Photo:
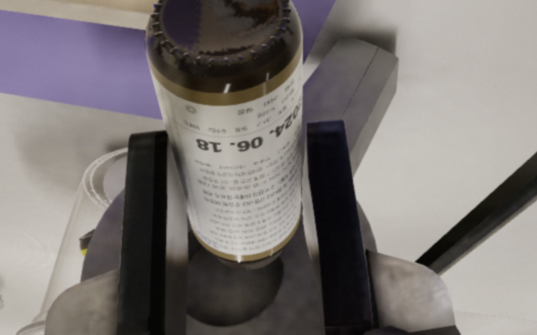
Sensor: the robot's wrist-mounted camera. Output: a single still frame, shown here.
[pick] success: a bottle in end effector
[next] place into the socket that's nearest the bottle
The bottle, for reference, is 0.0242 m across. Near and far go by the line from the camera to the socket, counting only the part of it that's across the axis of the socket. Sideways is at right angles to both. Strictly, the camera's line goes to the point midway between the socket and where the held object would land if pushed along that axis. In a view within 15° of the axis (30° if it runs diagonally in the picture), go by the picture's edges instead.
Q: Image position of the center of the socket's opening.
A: (225, 269)
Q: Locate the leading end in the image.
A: (247, 233)
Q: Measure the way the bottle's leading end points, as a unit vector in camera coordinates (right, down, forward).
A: [0.05, 0.56, 0.82]
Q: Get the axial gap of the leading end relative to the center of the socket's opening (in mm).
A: 11.2 mm
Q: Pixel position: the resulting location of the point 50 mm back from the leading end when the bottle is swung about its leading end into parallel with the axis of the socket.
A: (206, 119)
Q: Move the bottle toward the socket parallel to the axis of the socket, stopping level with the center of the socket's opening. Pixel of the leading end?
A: (254, 251)
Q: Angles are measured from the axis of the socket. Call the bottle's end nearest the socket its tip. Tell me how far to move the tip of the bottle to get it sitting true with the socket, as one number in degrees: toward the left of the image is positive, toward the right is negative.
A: -6°
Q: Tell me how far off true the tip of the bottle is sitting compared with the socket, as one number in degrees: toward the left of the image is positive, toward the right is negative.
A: 6°
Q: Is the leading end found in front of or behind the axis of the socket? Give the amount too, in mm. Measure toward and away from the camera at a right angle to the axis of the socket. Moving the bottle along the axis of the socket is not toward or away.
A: Behind, 1.4 mm
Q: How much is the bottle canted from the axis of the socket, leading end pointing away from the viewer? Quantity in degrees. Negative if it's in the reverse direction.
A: -3
